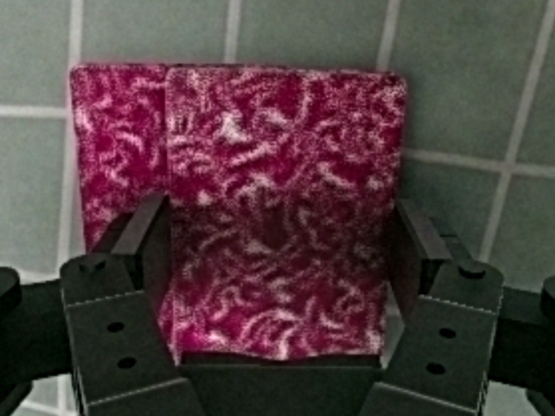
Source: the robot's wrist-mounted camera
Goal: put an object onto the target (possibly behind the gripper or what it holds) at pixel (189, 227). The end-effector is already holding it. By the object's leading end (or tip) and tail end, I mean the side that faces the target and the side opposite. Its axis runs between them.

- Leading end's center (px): (280, 233)
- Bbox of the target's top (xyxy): [68, 63, 299, 365]
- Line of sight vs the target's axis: 26 degrees
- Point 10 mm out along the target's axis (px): (183, 244)
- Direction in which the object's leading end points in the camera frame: [0.00, -0.29, 0.96]
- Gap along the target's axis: 4 mm

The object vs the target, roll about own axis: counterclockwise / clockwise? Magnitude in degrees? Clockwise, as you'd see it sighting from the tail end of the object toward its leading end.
0 degrees
